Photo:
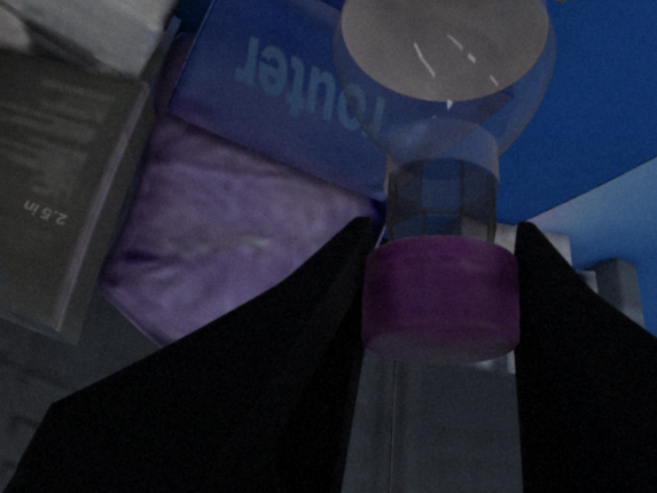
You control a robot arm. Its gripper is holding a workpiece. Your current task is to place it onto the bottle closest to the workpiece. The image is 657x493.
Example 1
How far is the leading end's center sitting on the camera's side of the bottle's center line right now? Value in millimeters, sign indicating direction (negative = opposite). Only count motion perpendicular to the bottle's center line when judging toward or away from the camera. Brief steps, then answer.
Leading end at [441, 267], bottle at [441, 236]
Gap along the axis ≈ 9.5 mm
Pushed straight on, it lands at [442, 225]
Its miss has a component of 11.0 px towards the camera
Scale that way ≈ 2.11 px/mm
Offset = 11.0 / 2.11 = 5.2 mm
=> 5.2
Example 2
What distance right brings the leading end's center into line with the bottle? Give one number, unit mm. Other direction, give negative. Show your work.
Leading end at [441, 267], bottle at [441, 236]
Gap along the axis ≈ 9.5 mm
Pushed straight on, it lands at [442, 225]
Its miss has a component of 0.8 px right
Scale that way ≈ 4.78 px/mm
Offset = 0.8 / 4.78 = 0.2 mm
=> -0.2
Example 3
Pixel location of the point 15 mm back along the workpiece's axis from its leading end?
[440, 338]
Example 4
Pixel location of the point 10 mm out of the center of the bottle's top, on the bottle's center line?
[440, 279]
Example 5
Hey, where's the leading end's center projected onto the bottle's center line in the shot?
[440, 277]
